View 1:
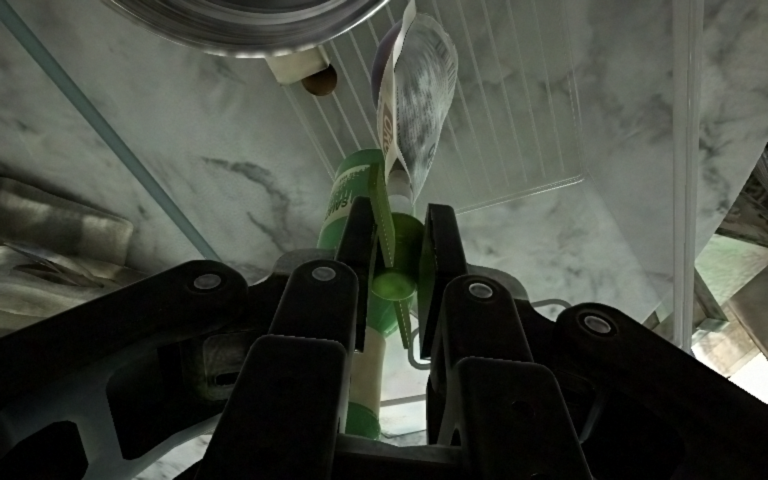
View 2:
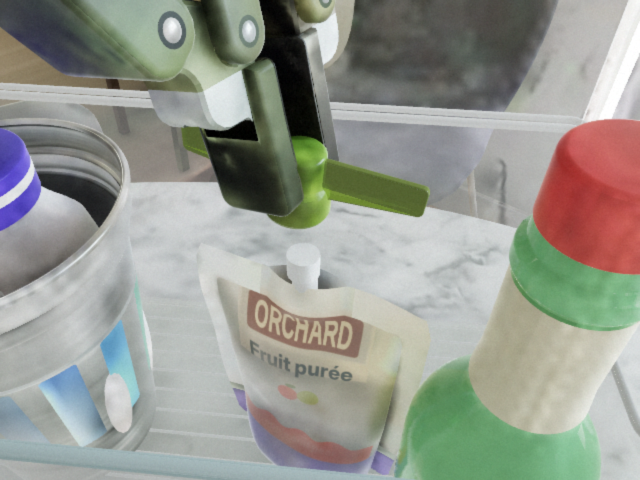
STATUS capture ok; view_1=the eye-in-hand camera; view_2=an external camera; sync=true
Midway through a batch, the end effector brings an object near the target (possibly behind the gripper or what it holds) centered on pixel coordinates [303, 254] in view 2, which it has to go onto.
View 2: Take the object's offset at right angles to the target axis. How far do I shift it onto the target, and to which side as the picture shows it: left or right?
1.9 mm to the right
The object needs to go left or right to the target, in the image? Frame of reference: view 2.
Right
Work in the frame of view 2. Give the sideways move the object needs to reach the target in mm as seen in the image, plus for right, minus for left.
+1.9 mm
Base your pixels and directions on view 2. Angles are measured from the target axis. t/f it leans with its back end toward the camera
true
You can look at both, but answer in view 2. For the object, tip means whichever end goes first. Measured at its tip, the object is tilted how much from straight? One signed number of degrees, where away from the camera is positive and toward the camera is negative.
+3°
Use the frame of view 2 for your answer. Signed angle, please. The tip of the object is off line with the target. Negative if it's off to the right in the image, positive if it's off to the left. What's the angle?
4°
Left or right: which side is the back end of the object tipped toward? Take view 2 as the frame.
Right
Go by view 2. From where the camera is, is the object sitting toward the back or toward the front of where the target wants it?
back
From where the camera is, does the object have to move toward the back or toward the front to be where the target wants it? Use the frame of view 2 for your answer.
front
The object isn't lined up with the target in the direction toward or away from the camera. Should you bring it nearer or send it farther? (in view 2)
Nearer
